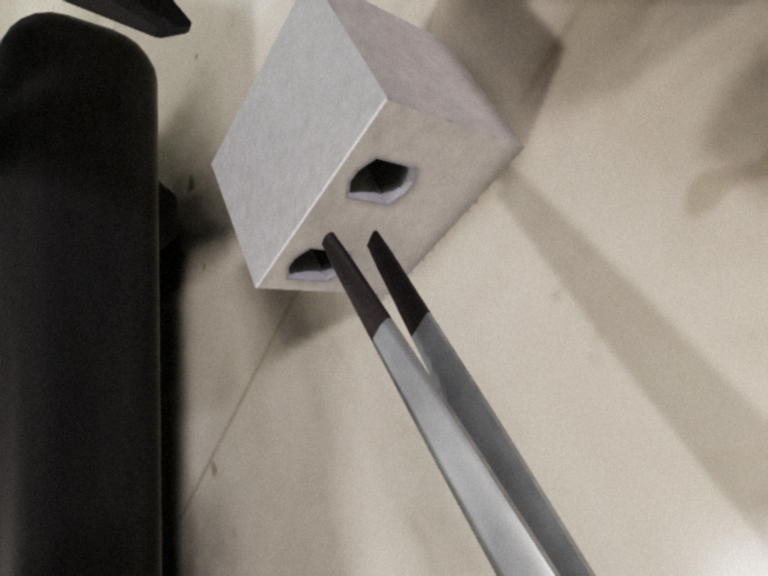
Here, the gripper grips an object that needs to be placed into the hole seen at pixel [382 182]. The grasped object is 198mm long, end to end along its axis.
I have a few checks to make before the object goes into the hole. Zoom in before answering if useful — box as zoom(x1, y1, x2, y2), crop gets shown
zoom(140, 70, 510, 440)
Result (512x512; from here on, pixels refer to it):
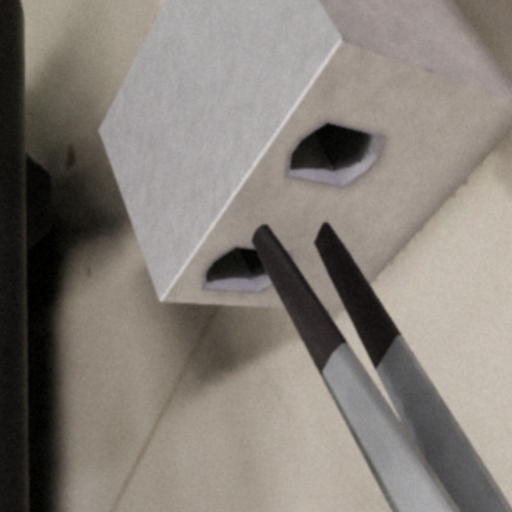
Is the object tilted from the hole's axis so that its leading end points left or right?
Left
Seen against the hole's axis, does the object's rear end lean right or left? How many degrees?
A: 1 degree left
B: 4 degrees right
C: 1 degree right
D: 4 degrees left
B
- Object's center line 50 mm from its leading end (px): [419, 456]
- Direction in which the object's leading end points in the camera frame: [-0.43, -0.73, 0.53]
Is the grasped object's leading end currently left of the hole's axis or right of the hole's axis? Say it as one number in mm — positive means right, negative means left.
-14
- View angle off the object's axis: 52 degrees
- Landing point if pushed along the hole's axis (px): [268, 185]
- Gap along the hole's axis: 13 mm
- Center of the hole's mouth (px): [335, 156]
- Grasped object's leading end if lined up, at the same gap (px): [361, 202]
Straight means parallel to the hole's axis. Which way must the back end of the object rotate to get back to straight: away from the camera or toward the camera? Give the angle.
Away from the camera, 4°
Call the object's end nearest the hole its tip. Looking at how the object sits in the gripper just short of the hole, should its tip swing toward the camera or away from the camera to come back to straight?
Its tip should swing 4° toward the camera.
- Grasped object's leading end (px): [291, 233]
